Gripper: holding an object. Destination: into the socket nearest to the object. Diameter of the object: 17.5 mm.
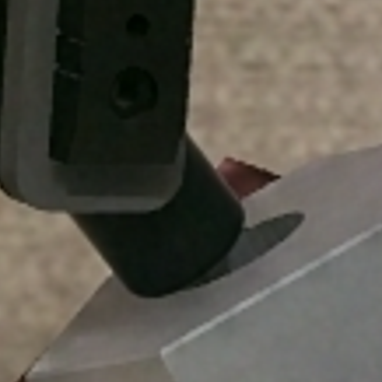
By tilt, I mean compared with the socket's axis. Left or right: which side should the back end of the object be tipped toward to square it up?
Right
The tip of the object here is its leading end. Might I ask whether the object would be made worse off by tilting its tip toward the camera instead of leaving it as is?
No
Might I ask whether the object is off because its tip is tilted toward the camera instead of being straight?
No
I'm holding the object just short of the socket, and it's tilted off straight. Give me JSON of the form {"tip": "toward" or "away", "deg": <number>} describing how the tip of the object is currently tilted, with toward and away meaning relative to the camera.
{"tip": "away", "deg": 12}
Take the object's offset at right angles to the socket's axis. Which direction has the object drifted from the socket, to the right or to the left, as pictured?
It has drifted to the left.
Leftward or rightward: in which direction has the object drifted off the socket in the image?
Leftward
